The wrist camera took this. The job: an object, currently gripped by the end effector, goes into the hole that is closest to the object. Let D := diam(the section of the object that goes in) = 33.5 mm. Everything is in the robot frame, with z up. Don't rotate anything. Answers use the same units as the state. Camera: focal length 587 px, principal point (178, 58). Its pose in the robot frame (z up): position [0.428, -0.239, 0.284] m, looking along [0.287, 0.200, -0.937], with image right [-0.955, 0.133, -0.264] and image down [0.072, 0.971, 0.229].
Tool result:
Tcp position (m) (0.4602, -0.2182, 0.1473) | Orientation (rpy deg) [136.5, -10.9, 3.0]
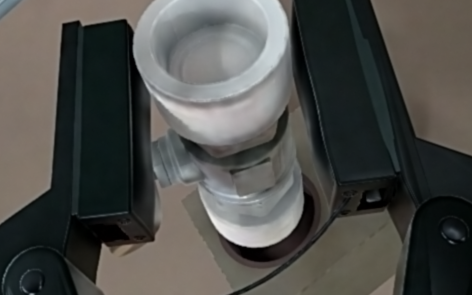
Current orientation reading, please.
[136.5, -10.9, 3.0]
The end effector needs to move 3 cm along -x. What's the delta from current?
(-0.0300, 0.0000, 0.0000)
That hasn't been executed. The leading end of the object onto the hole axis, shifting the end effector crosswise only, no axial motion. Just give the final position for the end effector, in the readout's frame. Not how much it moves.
(0.4606, -0.2185, 0.1468)
